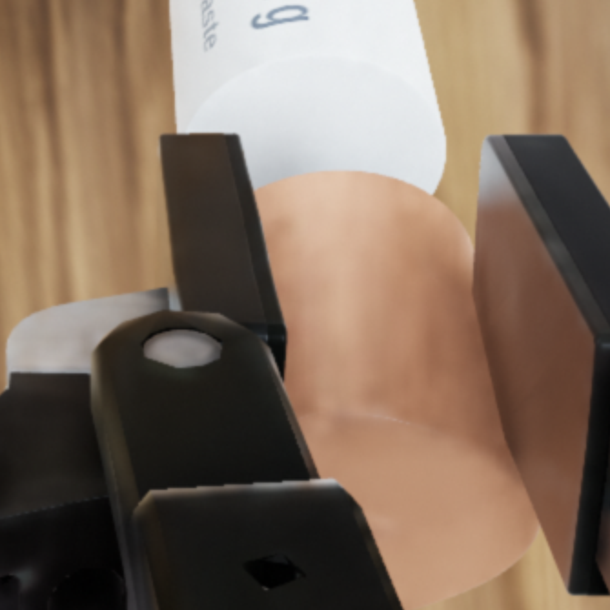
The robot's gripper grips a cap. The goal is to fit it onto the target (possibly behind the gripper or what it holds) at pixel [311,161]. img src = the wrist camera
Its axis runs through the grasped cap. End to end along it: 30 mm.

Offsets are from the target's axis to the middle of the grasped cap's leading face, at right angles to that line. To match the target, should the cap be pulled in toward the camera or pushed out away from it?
Pulled in

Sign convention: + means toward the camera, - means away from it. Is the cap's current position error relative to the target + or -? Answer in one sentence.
The error is -.
